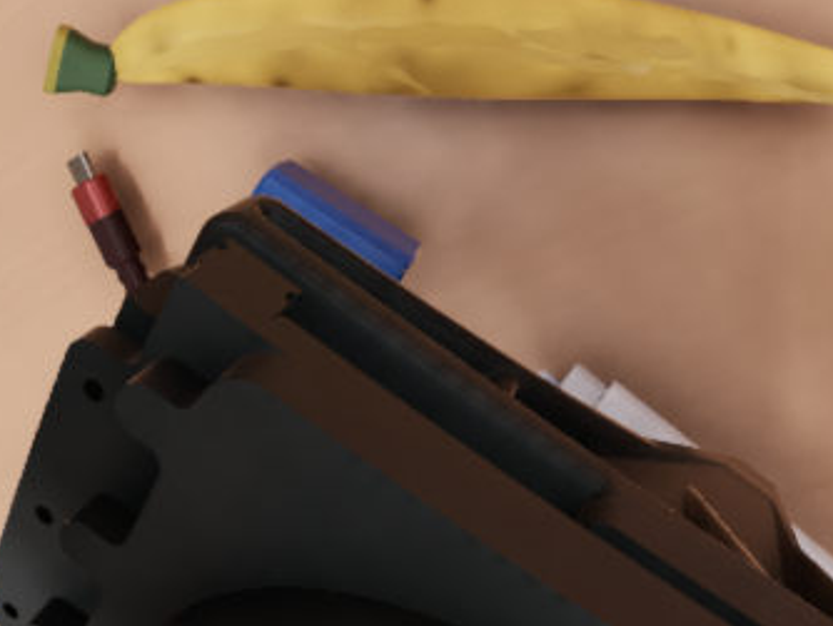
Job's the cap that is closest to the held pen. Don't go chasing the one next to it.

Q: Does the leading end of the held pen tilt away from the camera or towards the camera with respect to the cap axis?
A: Away

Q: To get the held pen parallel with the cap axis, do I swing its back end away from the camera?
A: Yes

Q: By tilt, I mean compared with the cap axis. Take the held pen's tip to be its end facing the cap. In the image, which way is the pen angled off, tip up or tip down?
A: Tip up

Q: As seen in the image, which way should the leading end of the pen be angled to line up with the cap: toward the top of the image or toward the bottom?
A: bottom

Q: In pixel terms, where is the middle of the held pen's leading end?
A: (534, 373)

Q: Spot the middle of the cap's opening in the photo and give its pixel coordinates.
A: (397, 282)

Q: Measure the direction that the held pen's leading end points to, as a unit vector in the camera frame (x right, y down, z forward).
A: [-0.78, -0.63, 0.04]

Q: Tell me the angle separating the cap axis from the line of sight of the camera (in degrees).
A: 87

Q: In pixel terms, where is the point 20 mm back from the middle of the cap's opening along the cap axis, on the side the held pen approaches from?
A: (484, 340)

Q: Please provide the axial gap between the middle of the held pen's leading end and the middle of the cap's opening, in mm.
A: 31.9

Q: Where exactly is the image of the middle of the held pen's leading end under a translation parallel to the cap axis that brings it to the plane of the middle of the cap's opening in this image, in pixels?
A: (397, 282)

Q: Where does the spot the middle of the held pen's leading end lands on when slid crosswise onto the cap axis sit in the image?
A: (535, 375)
